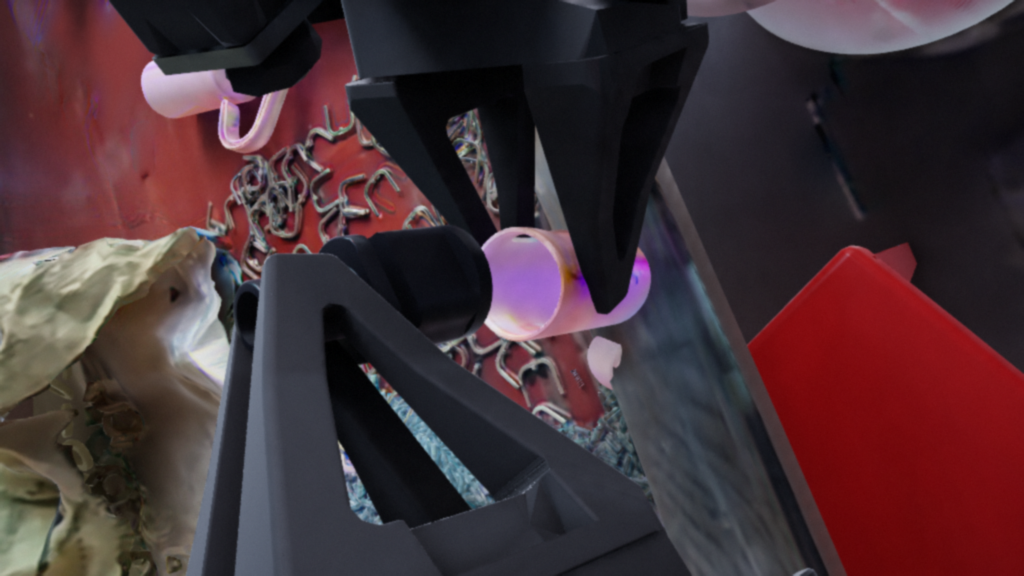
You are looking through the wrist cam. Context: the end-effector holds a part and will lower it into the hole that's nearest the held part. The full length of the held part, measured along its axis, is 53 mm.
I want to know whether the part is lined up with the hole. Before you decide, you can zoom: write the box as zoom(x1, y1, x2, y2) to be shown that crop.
zoom(170, 60, 620, 510)
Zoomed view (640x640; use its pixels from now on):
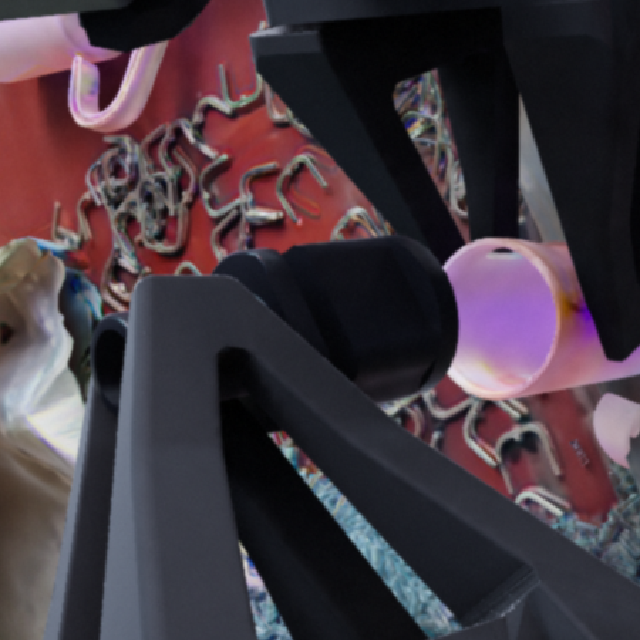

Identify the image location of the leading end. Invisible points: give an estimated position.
(403, 315)

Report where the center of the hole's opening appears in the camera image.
(490, 319)

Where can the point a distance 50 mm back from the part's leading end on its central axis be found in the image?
(133, 364)

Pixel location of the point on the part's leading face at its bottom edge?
(413, 394)

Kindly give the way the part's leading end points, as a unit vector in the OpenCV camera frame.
[0.66, -0.14, 0.74]

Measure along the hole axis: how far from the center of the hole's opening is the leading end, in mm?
27.6 mm

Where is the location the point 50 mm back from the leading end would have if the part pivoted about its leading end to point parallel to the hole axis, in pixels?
(165, 326)

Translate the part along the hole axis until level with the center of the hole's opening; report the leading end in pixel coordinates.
(491, 310)

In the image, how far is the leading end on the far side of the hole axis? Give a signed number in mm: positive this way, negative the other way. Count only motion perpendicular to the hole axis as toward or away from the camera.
-0.2

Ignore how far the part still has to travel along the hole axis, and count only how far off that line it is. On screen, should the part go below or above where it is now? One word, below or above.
below

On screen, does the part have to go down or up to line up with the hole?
Down

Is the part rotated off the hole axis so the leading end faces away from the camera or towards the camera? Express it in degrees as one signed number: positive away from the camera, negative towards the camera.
-9
